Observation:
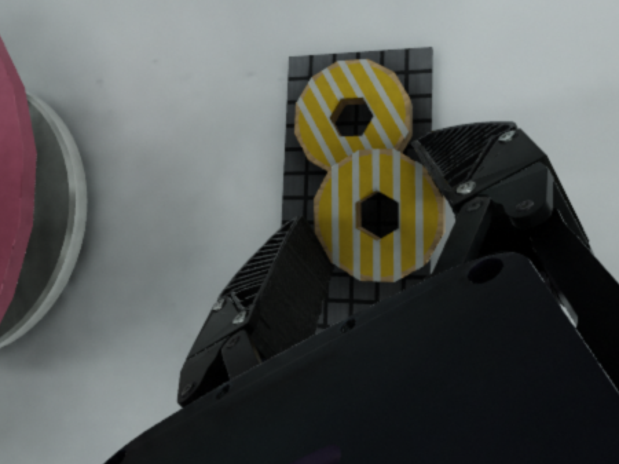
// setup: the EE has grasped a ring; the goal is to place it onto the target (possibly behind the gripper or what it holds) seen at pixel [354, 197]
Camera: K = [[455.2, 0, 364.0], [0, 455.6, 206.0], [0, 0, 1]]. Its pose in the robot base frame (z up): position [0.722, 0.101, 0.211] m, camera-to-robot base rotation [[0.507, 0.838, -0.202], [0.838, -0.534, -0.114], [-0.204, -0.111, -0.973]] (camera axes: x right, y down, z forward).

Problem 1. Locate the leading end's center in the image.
(381, 214)
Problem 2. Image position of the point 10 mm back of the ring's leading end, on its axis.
(376, 215)
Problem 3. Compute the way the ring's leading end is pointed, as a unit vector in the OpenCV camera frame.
[0.24, -0.02, 0.97]
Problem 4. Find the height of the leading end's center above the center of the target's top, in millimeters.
14.7 mm
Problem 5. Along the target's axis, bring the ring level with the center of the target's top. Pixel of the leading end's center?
(387, 217)
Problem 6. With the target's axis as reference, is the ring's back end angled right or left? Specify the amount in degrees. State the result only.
left, 2 degrees
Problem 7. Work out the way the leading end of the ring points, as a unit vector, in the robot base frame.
[-0.09, 0.10, -0.99]
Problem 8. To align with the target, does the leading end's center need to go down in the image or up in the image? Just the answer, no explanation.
up
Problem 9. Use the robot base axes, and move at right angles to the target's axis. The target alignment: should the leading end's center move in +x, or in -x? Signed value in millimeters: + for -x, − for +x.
16.4
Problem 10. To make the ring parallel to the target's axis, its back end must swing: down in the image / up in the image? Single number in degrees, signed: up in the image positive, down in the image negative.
8
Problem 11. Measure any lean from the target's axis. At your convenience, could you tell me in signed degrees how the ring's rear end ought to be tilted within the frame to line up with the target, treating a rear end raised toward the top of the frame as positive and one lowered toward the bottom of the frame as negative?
+8°
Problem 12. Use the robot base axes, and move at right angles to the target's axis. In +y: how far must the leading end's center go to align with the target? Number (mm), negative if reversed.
-8.5
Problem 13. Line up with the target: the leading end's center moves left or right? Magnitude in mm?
left, 15.7 mm
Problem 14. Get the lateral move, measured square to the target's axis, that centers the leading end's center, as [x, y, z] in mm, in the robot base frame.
[-16.4, -8.5, 0.0]
